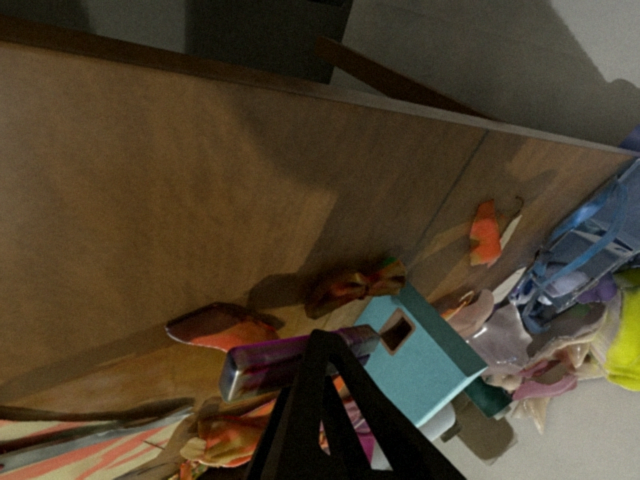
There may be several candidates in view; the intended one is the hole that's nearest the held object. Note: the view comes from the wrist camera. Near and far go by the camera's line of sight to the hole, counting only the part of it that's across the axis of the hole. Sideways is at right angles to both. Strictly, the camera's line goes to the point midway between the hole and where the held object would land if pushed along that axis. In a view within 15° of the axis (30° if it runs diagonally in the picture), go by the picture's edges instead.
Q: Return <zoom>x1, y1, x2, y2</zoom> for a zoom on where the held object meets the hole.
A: <zoom>210, 250, 440, 480</zoom>
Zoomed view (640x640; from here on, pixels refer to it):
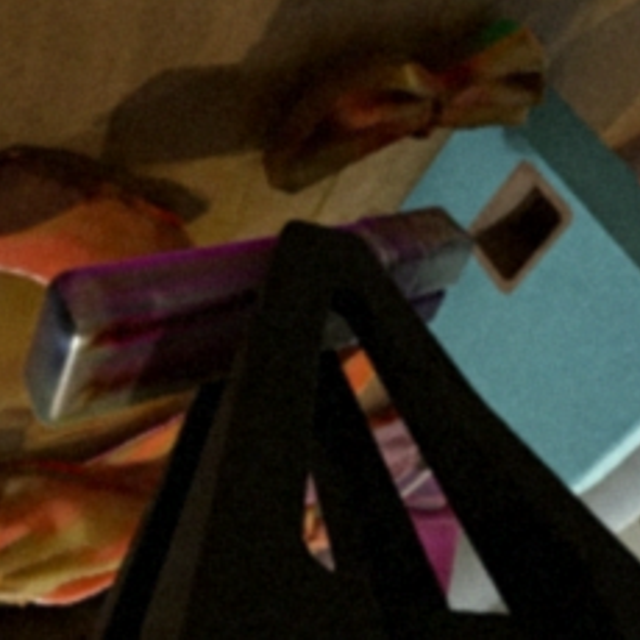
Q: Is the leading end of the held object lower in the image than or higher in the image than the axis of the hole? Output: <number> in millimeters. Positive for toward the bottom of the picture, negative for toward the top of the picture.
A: 2.8
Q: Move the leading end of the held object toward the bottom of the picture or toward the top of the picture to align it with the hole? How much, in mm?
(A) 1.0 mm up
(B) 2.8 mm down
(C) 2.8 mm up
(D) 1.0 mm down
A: C
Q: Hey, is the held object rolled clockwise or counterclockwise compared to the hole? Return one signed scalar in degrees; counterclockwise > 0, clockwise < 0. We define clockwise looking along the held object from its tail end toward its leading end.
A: 11
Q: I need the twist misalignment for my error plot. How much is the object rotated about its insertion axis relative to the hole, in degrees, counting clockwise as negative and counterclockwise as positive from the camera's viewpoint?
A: 11°
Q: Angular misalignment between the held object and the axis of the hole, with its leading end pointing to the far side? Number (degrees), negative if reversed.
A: -1
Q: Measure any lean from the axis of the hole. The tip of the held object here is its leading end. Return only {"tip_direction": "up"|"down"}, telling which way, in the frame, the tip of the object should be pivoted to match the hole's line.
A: {"tip_direction": "up"}
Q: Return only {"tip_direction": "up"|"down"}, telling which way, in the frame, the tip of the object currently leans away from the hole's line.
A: {"tip_direction": "down"}
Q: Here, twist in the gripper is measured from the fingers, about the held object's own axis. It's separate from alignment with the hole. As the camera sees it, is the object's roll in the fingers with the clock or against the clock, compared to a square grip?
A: against the clock
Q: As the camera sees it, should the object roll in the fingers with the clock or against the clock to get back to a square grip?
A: with the clock
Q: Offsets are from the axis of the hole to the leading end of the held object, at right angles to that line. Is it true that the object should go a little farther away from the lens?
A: Yes
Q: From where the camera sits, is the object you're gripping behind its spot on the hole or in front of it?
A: In front
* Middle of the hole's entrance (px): (515, 227)
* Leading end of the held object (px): (441, 262)
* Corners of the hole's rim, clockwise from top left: (523, 168), (565, 218), (507, 285), (470, 236)
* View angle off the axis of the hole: 38°
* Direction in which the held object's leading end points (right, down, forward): [0.78, 0.06, 0.62]
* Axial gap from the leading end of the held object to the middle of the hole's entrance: 29.7 mm
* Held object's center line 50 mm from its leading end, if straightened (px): (239, 319)
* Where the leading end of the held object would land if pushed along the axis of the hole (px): (528, 237)
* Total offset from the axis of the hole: 3.9 mm
